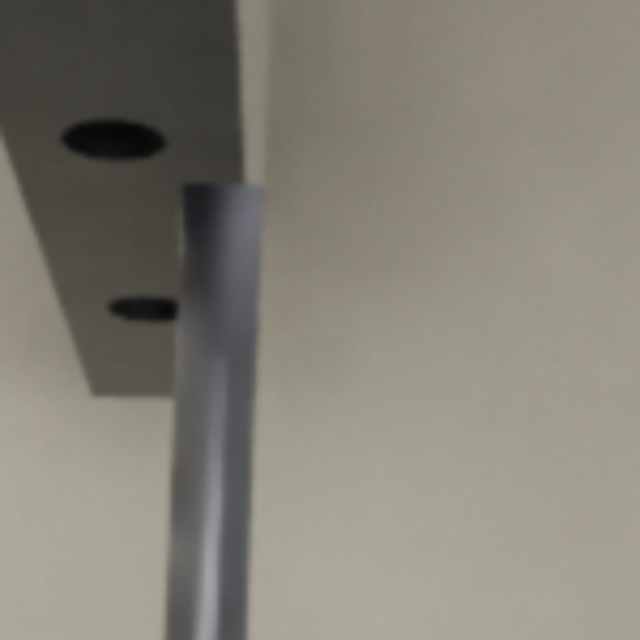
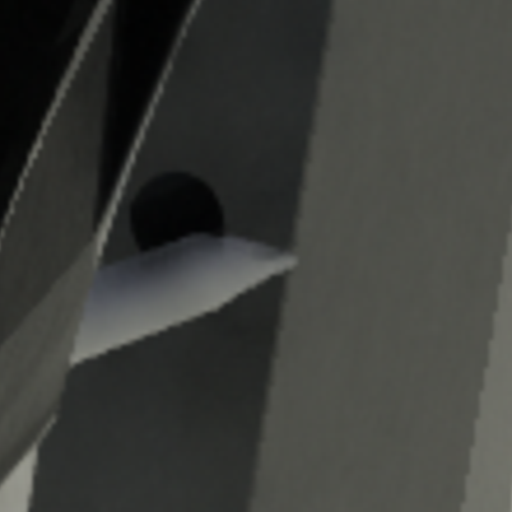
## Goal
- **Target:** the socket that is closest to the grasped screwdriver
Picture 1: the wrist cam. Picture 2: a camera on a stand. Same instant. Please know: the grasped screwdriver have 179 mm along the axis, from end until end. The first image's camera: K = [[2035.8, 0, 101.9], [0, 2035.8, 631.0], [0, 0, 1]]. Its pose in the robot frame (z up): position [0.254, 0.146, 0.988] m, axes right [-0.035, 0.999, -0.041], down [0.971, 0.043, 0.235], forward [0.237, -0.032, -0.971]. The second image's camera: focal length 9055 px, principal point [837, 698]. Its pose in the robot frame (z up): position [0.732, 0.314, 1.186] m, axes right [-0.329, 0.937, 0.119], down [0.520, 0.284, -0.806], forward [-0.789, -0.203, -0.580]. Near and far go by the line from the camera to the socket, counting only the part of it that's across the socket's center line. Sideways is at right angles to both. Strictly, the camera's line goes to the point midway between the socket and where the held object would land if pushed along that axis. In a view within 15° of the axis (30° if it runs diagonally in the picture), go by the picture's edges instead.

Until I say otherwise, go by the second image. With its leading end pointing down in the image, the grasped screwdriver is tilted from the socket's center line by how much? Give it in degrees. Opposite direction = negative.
1
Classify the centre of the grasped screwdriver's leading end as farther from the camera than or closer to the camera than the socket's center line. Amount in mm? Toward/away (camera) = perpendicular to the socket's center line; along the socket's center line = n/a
Closer, 5.7 mm
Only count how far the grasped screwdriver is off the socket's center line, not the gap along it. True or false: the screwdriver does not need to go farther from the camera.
False
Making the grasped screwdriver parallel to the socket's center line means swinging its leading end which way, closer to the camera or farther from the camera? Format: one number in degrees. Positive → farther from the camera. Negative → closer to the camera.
-1
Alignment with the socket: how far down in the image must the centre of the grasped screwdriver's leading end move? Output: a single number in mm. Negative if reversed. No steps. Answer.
-4.0
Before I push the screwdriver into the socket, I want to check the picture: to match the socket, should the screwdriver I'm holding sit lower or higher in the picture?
higher
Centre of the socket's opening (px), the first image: [113, 140]
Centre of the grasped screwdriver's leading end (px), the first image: [222, 187]
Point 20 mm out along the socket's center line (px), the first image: [98, 450]
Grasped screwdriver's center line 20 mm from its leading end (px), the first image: [210, 499]
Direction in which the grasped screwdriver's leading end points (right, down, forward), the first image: [0.04, -0.99, 0.16]
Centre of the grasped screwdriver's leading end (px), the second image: [260, 250]
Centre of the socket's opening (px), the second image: [177, 220]
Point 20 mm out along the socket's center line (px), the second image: [74, 262]
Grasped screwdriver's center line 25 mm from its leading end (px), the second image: [136, 296]
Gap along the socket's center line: 2.9 mm
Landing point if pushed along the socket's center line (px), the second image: [274, 244]
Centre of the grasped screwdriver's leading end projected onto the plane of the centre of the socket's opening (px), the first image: [224, 142]
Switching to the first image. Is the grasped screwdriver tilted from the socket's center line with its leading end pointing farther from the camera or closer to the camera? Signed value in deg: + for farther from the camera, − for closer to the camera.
1
